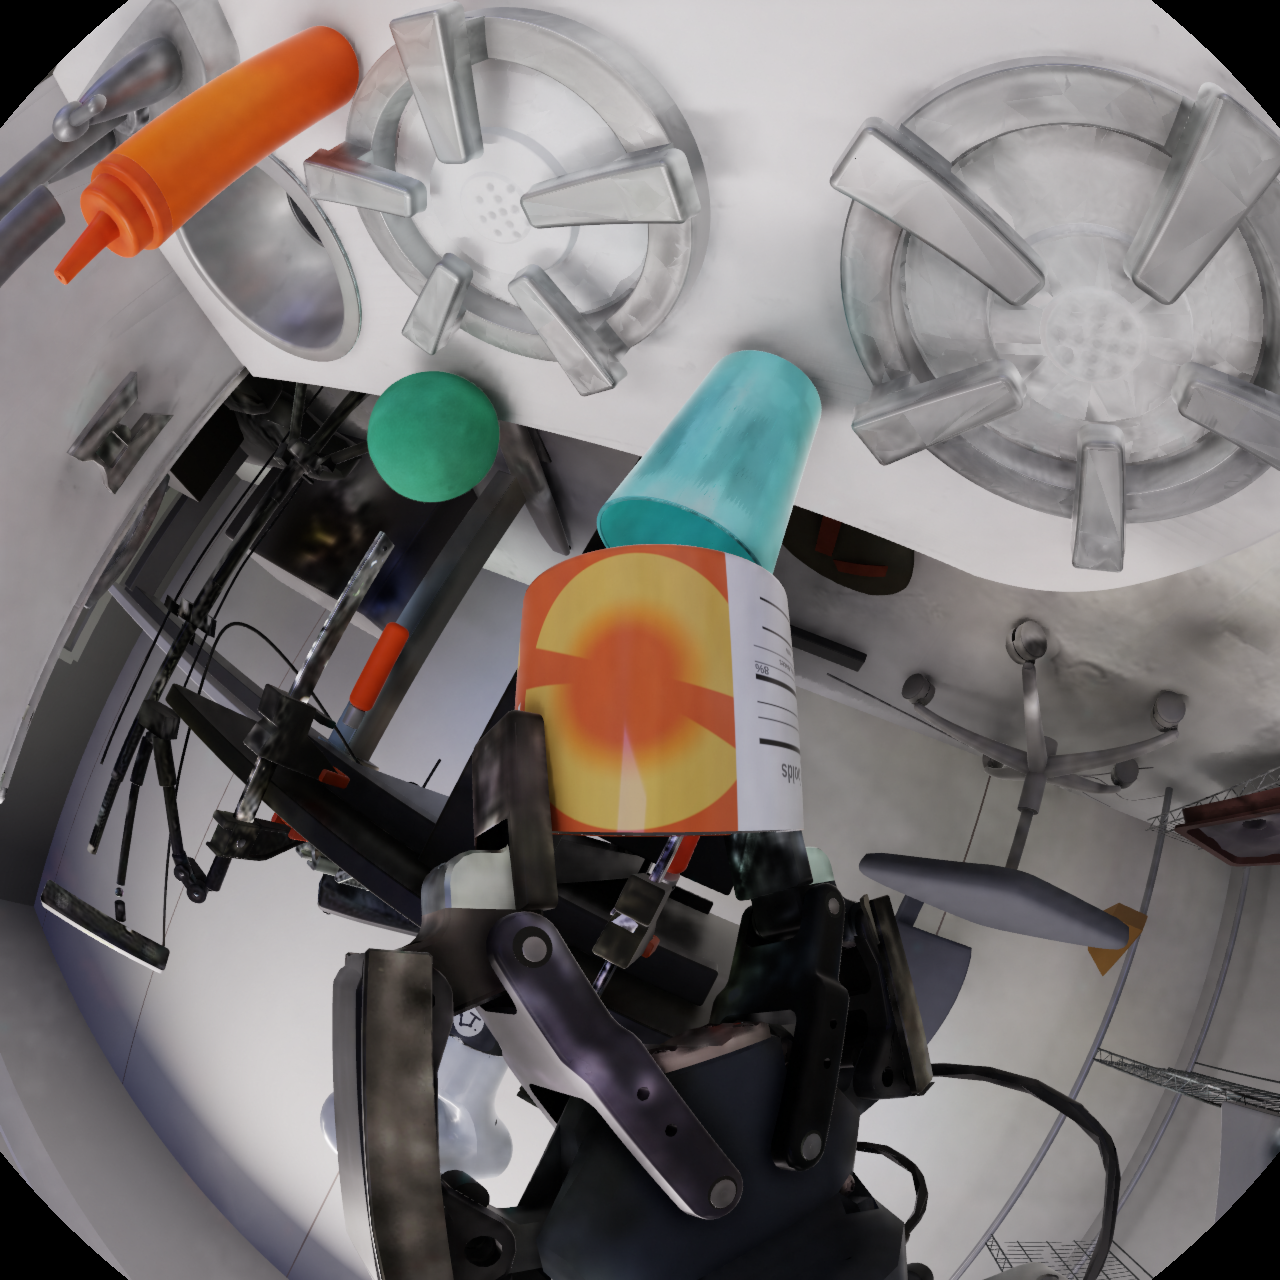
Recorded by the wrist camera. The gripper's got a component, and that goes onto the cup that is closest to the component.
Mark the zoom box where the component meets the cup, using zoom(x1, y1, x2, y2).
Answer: zoom(320, 310, 940, 930)
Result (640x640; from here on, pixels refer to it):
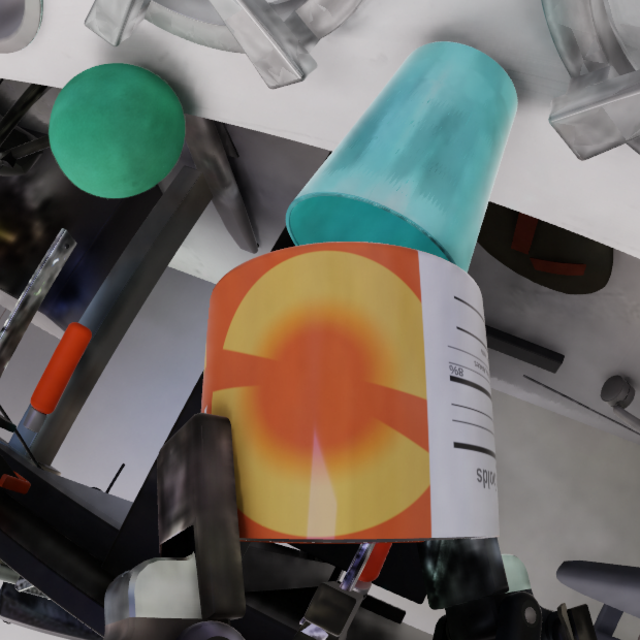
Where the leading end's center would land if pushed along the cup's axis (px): (371, 257)
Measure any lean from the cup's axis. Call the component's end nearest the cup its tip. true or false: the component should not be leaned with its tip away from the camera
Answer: true
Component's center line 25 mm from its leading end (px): (346, 408)
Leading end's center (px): (346, 307)
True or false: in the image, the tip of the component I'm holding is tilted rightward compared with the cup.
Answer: False
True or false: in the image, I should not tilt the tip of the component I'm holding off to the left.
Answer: True
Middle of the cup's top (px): (370, 258)
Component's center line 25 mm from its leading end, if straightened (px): (298, 397)
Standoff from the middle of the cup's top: 15.0 mm
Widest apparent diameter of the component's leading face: 270 px
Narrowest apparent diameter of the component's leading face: 114 px
